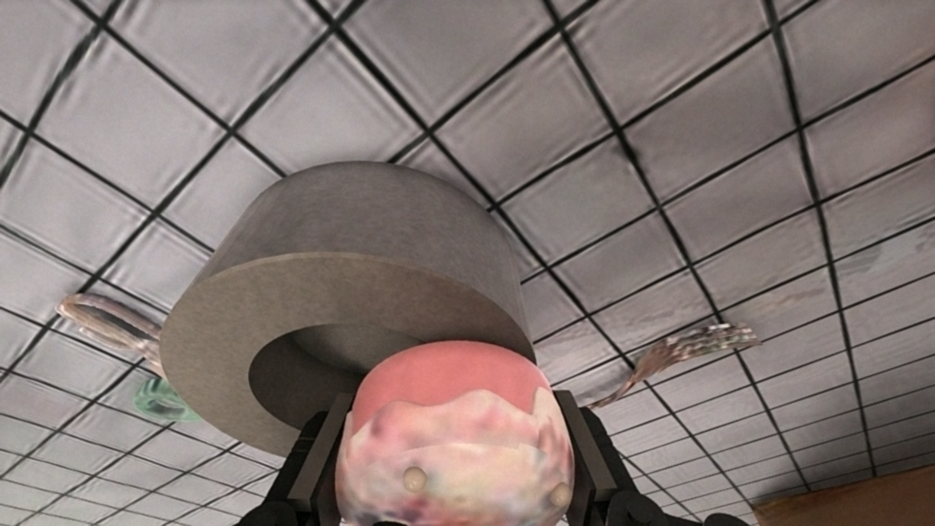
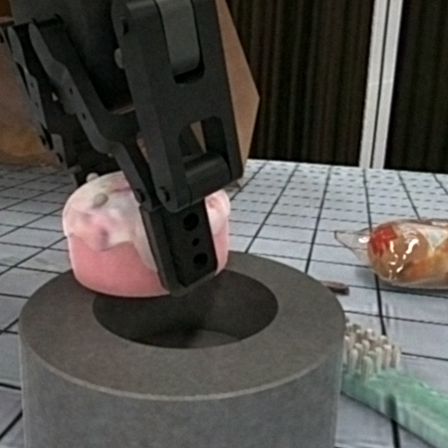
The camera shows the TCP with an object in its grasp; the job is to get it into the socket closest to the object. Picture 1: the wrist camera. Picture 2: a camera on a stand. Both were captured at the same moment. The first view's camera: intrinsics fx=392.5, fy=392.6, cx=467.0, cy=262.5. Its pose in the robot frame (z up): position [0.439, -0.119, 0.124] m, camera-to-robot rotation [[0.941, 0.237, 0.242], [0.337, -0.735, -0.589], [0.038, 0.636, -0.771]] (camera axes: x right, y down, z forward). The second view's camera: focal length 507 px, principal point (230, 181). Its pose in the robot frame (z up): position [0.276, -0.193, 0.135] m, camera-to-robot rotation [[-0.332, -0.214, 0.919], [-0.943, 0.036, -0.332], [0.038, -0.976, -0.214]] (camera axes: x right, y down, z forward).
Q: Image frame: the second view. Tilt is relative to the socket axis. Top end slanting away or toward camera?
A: toward

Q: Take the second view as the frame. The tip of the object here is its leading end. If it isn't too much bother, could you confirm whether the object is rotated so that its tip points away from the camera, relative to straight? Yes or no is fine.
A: Yes

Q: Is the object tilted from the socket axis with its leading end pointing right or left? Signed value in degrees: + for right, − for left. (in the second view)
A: 4

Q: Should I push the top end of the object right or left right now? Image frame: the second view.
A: Right

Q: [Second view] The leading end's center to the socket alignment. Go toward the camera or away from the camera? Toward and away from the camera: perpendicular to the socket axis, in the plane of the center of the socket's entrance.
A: toward

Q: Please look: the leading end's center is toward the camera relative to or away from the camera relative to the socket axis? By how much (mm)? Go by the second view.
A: 28.1 mm away

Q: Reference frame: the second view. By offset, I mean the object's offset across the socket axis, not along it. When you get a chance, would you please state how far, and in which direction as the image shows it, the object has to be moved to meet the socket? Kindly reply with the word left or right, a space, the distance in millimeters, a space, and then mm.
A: right 13.8 mm

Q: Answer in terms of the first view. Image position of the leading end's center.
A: (454, 404)

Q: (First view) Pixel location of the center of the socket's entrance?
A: (360, 393)

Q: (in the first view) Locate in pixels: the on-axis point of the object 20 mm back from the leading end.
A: (456, 463)

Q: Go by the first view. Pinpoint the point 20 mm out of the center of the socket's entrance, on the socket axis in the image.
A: (348, 454)

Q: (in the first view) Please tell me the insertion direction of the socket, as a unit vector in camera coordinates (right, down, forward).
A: [-0.04, -0.64, 0.77]

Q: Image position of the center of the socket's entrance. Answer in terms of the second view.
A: (186, 299)

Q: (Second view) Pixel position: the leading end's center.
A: (152, 264)

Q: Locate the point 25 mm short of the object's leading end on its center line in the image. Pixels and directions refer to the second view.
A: (148, 208)

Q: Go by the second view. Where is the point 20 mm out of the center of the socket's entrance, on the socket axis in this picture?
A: (187, 249)

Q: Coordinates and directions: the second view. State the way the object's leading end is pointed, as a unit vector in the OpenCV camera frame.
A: [0.03, 0.97, 0.26]

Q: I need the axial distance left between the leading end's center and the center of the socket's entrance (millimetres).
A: 3.1

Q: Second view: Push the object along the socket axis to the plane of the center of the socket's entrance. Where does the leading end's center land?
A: (152, 271)

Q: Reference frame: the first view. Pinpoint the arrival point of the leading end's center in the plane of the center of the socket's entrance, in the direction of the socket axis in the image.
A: (454, 395)
